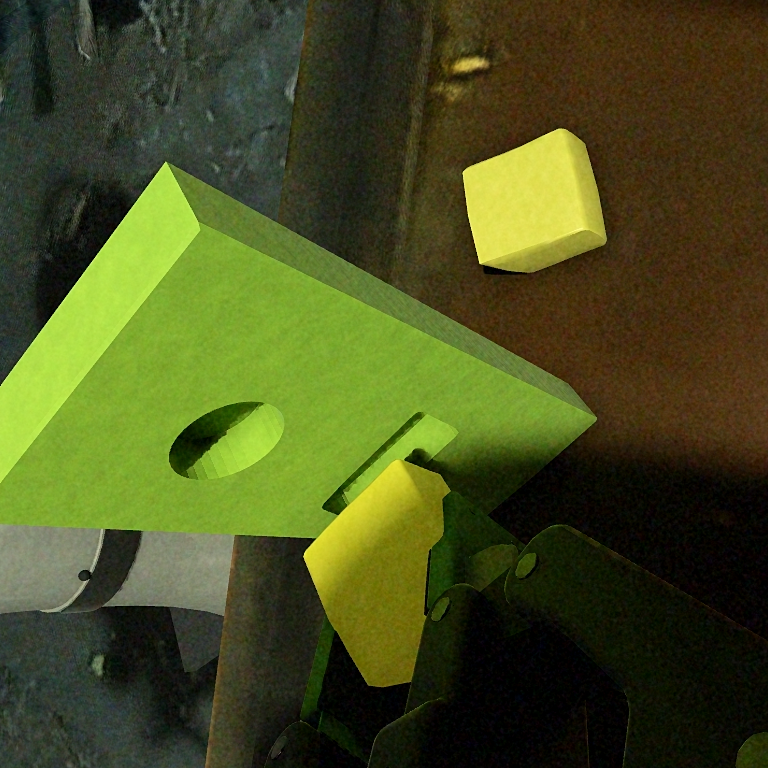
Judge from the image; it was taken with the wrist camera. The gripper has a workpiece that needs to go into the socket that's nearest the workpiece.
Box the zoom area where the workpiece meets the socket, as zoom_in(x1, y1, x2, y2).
zoom_in(190, 340, 570, 720)
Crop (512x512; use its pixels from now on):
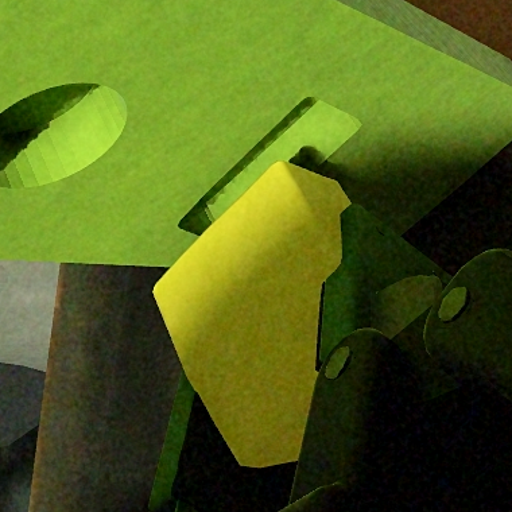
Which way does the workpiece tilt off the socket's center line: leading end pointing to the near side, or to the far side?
far side
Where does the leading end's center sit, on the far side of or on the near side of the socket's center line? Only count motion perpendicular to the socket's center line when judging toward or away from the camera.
near side
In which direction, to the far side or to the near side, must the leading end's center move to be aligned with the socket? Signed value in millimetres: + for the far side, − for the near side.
2.5
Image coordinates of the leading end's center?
(239, 236)
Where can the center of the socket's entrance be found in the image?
(266, 176)
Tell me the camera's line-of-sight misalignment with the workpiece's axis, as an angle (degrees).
63°
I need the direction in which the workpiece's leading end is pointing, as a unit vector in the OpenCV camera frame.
[-0.45, -0.68, 0.58]
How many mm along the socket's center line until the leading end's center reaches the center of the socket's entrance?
8.5 mm
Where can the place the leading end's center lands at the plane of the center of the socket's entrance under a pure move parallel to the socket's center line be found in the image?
(218, 197)
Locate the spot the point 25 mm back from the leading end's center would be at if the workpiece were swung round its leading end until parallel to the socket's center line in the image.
(308, 362)
